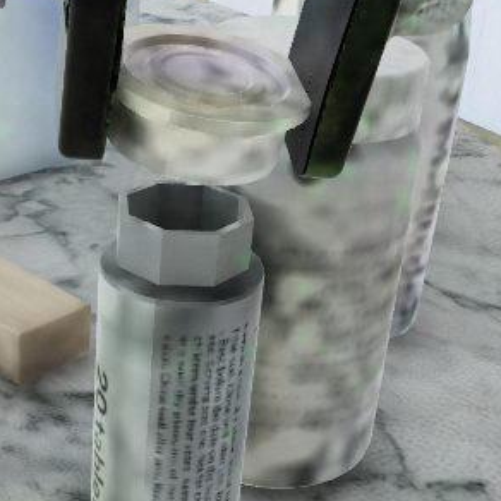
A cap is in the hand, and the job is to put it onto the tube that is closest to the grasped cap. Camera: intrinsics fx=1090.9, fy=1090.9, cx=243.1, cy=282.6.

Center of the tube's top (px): (185, 206)
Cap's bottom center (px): (192, 142)
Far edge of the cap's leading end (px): (195, 105)
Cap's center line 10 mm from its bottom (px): (203, 86)
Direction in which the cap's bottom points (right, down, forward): [-0.21, 0.82, 0.54]
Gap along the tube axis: 11.3 mm
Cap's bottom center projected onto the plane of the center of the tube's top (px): (187, 205)
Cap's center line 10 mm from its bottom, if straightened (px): (196, 82)
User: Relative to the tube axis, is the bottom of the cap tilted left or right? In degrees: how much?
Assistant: Left, 7°
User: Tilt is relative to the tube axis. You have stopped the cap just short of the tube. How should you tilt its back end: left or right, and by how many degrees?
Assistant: Left, 7°
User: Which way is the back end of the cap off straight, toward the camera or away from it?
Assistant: Toward the camera, by 6°.
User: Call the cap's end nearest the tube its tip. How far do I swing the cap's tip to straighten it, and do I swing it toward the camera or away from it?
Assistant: 6°, toward the camera
